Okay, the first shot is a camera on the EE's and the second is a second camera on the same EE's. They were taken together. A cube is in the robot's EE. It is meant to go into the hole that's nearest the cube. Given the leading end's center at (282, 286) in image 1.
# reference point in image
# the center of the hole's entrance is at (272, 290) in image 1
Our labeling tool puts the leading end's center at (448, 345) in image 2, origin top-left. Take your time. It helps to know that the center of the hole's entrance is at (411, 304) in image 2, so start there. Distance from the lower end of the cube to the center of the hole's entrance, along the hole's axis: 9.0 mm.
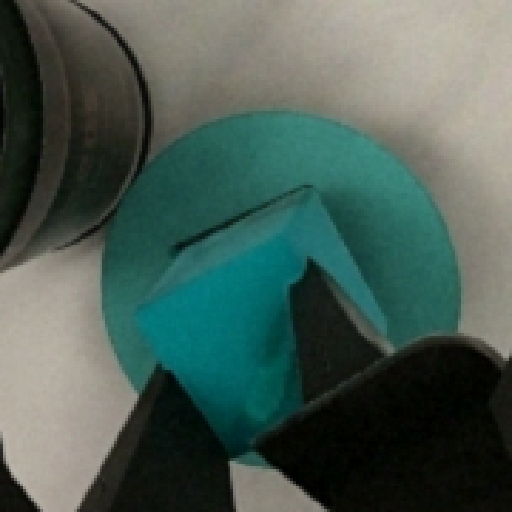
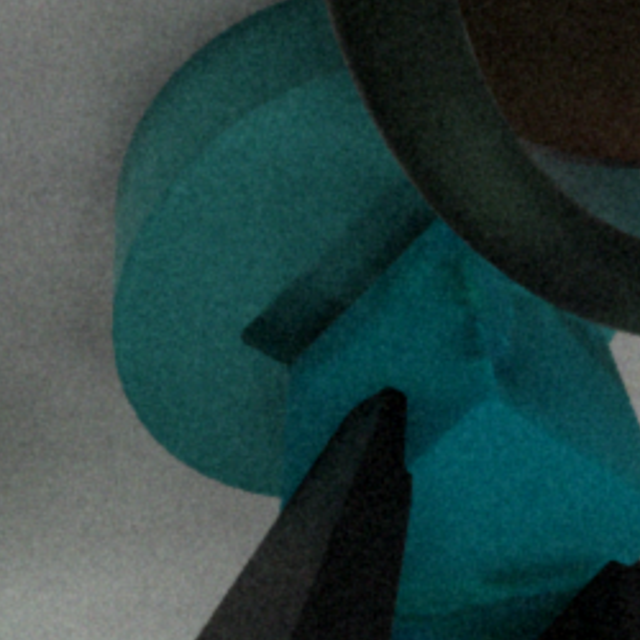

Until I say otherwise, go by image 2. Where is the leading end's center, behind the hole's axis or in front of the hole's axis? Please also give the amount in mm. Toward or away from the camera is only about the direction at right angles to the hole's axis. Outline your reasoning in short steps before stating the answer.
Image 2: leading end at (448, 345), hole at (411, 304)
Image 1: leading end at (282, 286), hole at (272, 290)
Let g be the gap along the axis, d the offset away from image 2's camera, and s the offset to the right in image 2
s ≈ 2.8 mm
In image 2 it looks 8.7 mm out along the axis: 0.69 g + 0.73 d - 0.01 s = 8.7
In image 1 it looks 1.6 mm across the axis (right is positive): 0.87 d - 0.5 s = 1.6
Solving: g = 9.0 mm, d = 3.4 mm
Answer: Behind, 3.4 mm

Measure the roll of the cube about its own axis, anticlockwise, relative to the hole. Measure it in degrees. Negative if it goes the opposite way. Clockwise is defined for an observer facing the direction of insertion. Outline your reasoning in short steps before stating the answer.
Across its leading end, its midline runs from (366, 418) to (533, 268)
Matched to the hole, that would run from (361, 416) to (536, 271)
So it's rolled about 3° anticlockwise
Answer: 3

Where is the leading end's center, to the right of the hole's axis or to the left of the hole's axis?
Right

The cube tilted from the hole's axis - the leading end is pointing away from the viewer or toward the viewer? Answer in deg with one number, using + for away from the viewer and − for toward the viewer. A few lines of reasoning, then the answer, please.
Leading end at (448, 345)
30 mm back along its center line: (481, 489)
If it were straight, that would be at (515, 492)
The difference has a component of 16.2 px toward the viewer
At about 4.44 px/mm, that's 16.2 / 4.44 = 3.6 mm
Its rear end leans asin(3.6 / 30) = 7° that way, so its leading end points away from the viewer
Answer: 7

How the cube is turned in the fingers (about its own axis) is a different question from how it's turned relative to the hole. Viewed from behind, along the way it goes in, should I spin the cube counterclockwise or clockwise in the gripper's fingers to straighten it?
counterclockwise

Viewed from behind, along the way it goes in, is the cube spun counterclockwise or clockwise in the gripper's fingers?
clockwise

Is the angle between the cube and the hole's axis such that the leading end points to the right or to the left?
Right

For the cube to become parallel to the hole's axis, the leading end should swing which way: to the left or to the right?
Left
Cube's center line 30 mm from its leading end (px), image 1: (253, 332)
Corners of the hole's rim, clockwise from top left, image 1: (166, 248), (311, 181), (384, 334), (235, 397)
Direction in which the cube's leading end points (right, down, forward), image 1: [0.30, -0.15, 0.94]
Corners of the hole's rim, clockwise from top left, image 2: (229, 334), (425, 152), (568, 278), (400, 431)
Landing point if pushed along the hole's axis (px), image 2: (432, 310)
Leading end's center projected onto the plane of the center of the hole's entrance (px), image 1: (285, 279)
